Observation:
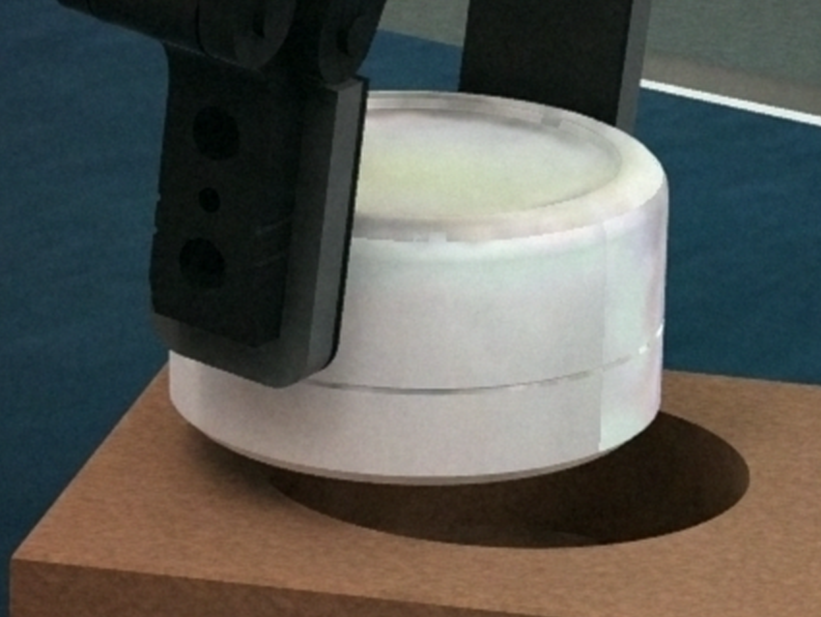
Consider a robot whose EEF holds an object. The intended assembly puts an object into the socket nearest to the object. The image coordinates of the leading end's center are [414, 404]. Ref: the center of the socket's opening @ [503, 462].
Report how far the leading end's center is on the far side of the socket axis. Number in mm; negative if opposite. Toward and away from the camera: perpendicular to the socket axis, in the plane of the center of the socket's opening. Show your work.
Leading end at [414, 404], socket at [503, 462]
Gap along the axis ≈ 6.2 mm
Pushed straight in, it lands at [412, 452]
Its miss has a component of 6.1 px away from the camera
Scale that way ≈ 2.69 px/mm
Offset = 6.1 / 2.69 = 2.3 mm
Answer: 2.3

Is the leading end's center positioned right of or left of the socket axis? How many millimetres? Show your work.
Leading end at [414, 404], socket at [503, 462]
Gap along the axis ≈ 6.2 mm
Pushed straight in, it lands at [412, 452]
Its miss has a component of 90.7 px left
Scale that way ≈ 8.22 px/mm
Offset = 90.7 / 8.22 = 11.0 mm
Answer: left, 11.0 mm

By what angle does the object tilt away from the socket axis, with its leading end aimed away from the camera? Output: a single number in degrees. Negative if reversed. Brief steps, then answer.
Leading end at [414, 404]
30 mm back along its center line: [420, 168]
If it were straight, that would be at [425, 166]
The difference has a component of 1.4 px toward the camera
At about 2.31 px/mm, that's 1.4 / 2.31 = 0.6 mm
Its top leans asin(0.6 / 30) = 1° that way, so its leading end points away from the camera
Answer: 1

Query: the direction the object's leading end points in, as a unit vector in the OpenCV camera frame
[-0.04, 0.94, 0.33]
